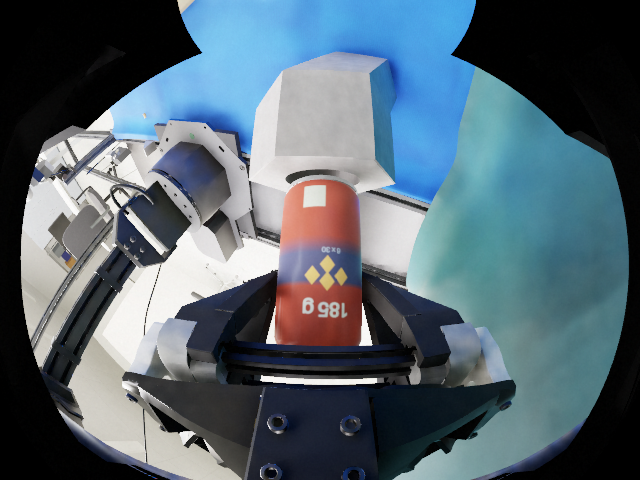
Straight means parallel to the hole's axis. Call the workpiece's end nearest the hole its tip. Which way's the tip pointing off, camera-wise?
Away from the camera.
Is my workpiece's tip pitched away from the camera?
Yes.
